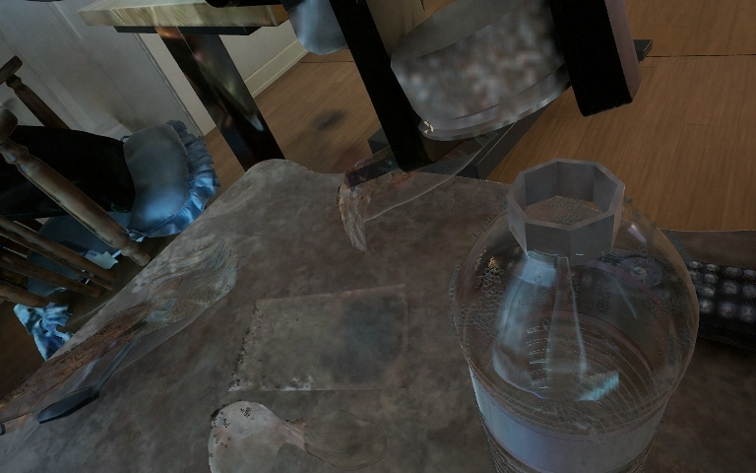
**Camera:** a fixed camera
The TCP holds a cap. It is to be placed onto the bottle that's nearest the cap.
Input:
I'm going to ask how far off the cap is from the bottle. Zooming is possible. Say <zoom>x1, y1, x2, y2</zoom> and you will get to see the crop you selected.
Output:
<zoom>326, 0, 756, 430</zoom>
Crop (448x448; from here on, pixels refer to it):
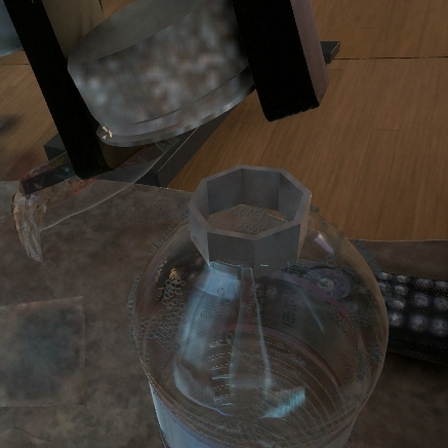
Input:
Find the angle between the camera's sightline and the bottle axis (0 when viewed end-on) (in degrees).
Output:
48.8 degrees
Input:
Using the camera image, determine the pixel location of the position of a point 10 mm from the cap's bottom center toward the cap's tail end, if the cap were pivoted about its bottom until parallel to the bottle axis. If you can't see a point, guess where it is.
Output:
[171, 36]
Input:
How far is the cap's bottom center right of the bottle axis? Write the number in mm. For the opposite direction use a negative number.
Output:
-11.3
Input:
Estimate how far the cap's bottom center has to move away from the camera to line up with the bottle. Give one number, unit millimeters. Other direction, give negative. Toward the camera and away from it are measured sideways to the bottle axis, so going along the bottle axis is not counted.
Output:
+6.8
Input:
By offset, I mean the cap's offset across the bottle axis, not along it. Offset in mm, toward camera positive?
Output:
6.8 mm
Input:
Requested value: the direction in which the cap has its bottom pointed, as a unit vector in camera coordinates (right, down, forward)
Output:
[0.48, 0.72, 0.51]
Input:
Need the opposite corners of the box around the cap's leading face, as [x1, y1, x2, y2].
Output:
[97, 45, 274, 148]
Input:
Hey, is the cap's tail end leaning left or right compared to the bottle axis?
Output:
Left
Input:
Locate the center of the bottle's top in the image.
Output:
[246, 199]
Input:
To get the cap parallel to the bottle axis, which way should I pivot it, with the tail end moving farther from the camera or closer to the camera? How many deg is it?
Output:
Closer, 5.1 degrees
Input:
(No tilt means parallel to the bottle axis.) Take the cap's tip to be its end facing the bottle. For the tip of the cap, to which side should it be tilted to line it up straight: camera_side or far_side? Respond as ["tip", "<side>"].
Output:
["tip", "far_side"]
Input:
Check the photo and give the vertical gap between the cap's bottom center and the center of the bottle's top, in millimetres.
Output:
30.7 mm
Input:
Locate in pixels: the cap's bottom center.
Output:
[178, 94]
